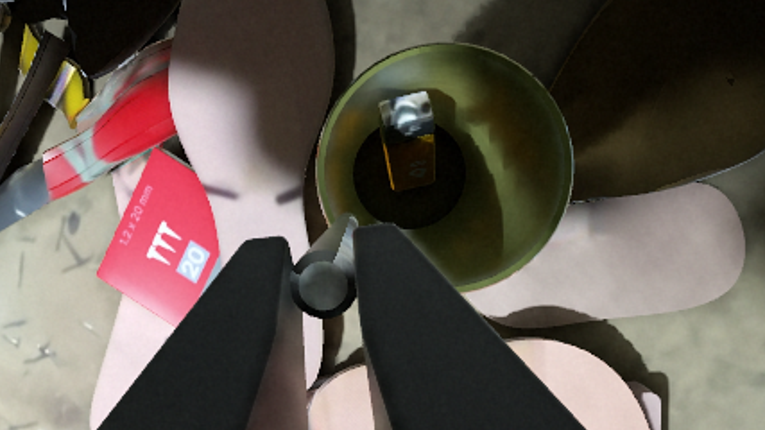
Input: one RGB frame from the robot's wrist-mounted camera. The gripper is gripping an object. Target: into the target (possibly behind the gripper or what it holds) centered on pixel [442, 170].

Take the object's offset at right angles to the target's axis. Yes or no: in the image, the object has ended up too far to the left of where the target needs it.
Yes

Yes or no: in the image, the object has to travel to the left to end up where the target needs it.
No

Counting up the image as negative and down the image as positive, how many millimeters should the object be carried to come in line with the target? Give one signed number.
-15.3 mm

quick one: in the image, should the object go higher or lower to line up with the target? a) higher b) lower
a

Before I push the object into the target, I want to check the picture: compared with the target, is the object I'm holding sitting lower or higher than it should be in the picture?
lower
